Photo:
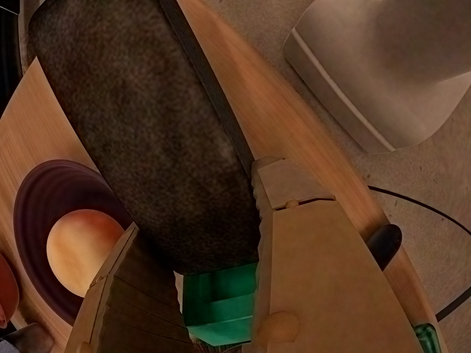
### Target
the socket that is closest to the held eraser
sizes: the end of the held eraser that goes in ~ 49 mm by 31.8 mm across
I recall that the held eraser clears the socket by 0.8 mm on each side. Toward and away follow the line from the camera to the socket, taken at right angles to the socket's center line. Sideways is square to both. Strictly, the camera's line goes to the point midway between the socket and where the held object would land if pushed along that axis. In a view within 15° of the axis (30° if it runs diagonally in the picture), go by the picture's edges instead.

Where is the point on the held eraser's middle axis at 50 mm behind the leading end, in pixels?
(175,156)
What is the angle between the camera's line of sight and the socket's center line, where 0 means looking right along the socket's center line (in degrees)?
34.7°
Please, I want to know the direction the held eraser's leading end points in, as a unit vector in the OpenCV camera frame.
[0.40, 0.81, 0.43]
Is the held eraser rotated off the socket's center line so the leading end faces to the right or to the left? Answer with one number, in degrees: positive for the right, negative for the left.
2.3
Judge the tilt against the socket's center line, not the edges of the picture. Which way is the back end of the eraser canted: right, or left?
It's canted left.
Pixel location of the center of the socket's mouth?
(242,267)
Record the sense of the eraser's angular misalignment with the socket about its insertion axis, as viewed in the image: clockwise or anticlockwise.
clockwise
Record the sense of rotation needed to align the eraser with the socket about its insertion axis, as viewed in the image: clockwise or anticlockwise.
anticlockwise
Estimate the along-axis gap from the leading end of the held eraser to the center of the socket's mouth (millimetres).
19 mm
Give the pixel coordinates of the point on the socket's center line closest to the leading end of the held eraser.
(231,247)
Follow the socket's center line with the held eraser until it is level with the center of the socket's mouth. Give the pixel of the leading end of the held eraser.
(241,265)
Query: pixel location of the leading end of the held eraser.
(230,245)
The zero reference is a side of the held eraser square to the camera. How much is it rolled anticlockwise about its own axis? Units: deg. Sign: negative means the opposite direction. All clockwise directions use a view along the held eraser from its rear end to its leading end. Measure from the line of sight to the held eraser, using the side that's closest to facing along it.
-26.4
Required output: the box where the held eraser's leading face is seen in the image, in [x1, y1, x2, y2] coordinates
[185, 212, 275, 278]
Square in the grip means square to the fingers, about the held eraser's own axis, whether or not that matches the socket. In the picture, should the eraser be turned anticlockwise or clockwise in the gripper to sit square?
anticlockwise
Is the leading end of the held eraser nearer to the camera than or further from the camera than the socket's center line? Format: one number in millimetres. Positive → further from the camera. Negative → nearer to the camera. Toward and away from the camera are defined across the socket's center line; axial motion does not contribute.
2
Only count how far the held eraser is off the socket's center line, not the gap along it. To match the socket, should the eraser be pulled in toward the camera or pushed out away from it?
Pulled in
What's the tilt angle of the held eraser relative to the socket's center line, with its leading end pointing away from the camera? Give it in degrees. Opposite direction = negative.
-10.0
